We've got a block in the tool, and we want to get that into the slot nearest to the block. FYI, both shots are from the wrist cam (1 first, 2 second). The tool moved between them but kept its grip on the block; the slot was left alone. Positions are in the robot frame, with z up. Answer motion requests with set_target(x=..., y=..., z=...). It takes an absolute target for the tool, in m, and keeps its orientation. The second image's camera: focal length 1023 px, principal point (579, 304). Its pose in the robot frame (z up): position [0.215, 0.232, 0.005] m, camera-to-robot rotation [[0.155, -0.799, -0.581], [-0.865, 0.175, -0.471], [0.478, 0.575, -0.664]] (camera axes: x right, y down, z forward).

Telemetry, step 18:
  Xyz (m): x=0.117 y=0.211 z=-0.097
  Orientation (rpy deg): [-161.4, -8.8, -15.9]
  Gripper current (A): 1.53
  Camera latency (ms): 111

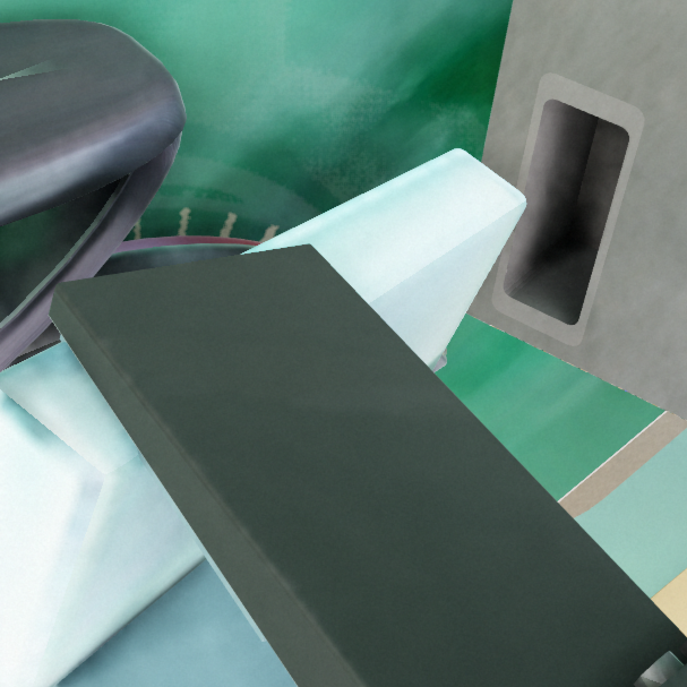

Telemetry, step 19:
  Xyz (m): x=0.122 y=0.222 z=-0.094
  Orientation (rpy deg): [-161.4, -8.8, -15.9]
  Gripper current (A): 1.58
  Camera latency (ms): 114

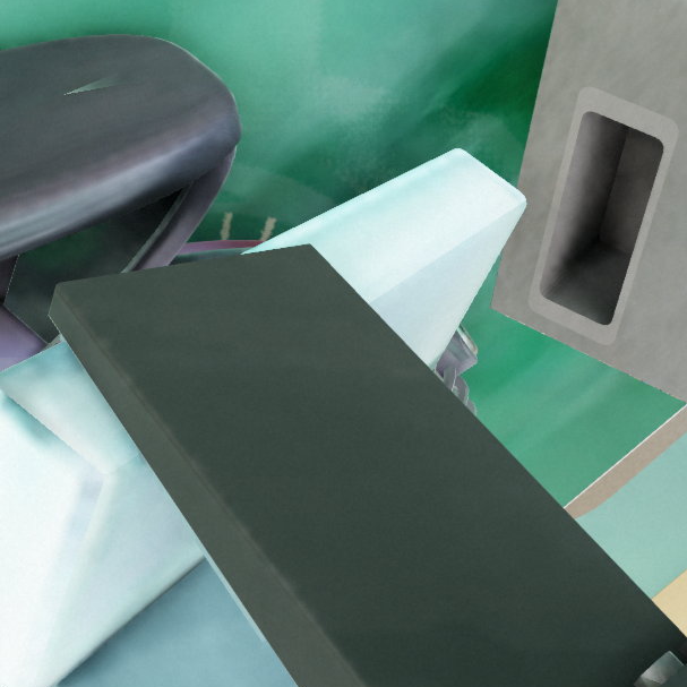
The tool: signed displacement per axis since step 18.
x=0.005 y=0.011 z=0.003

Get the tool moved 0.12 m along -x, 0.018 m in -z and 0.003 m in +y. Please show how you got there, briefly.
Now at x=0.122 y=0.222 z=-0.094
Move by x=-0.120 y=0.003 z=-0.018
x: 0.122 - 0.120 = 0.002
y: 0.222 + 0.003 = 0.225
z: -0.094 - 0.018 = -0.112
=> set_target(x=0.002, y=0.225, z=-0.112)

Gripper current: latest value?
1.58 A
